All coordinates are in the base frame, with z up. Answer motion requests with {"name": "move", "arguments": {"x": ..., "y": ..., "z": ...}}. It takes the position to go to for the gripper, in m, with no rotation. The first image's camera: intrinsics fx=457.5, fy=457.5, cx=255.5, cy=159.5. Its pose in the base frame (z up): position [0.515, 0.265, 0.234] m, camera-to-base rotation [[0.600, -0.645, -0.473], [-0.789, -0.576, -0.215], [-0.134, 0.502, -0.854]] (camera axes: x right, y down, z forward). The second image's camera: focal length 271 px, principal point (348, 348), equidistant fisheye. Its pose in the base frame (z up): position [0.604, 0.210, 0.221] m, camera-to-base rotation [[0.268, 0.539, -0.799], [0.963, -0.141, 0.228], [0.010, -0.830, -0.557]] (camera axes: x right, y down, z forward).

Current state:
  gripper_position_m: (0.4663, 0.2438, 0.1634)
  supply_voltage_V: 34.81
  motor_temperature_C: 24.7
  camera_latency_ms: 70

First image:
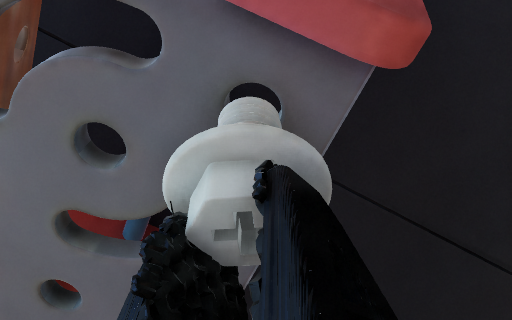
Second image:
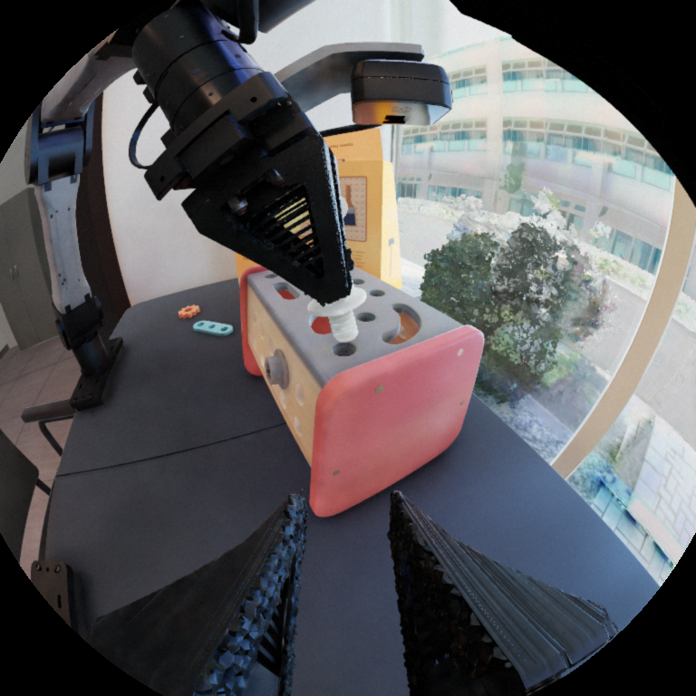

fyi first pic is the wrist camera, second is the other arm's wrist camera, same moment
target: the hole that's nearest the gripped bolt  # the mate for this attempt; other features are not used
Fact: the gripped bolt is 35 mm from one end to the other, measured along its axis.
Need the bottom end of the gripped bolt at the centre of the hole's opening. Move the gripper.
{"name": "move", "arguments": {"x": 0.4631, "y": 0.2426, "z": 0.1530}}
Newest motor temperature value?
24.7 C
